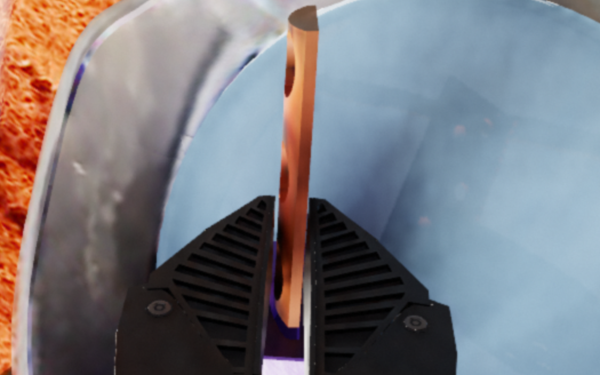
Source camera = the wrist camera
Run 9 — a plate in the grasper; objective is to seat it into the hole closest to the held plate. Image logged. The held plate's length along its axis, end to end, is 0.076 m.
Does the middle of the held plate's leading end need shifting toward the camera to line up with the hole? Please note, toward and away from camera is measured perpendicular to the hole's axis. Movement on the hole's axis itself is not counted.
No

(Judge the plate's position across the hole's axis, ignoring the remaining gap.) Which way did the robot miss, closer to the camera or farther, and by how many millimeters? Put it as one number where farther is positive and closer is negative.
-2.5 mm

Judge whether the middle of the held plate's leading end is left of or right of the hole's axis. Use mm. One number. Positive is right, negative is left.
0.4

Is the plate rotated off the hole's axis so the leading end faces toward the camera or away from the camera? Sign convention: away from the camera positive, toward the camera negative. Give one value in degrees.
-10

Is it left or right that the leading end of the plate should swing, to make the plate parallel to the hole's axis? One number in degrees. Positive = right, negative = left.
-1
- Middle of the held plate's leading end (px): (286, 293)
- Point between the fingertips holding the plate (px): (289, 242)
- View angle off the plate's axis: 60°
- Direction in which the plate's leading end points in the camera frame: [-0.03, 0.93, 0.36]
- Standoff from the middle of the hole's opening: 2.2 mm
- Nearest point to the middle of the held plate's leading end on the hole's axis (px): (285, 287)
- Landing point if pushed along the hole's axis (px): (286, 299)
